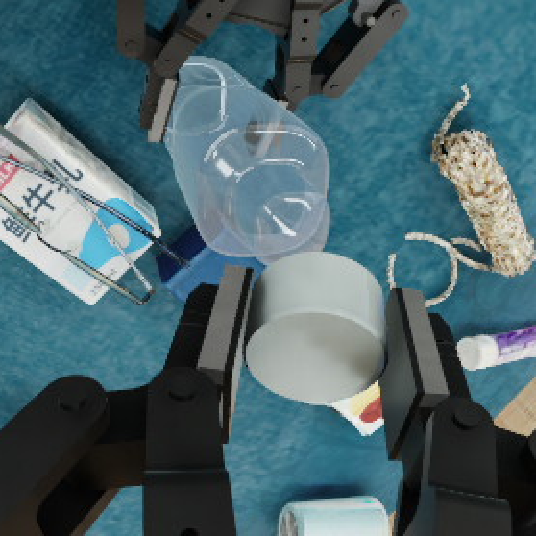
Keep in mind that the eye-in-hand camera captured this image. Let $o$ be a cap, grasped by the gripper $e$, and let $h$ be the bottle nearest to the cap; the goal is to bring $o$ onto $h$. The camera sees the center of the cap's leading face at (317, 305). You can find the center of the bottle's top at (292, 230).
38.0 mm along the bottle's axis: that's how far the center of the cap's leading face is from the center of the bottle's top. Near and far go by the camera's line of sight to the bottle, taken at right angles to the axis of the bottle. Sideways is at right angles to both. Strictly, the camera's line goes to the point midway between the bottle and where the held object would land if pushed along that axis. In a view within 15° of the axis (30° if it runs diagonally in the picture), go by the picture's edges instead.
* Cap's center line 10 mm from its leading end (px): (316, 334)
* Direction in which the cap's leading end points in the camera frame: [0.02, -0.67, 0.75]
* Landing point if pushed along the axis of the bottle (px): (270, 236)
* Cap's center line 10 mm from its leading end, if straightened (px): (333, 328)
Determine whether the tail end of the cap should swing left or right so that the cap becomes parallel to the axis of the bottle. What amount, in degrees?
25° right
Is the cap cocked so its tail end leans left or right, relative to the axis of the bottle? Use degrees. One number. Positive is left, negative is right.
25
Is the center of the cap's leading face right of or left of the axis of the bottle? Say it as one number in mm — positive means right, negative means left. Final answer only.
-7
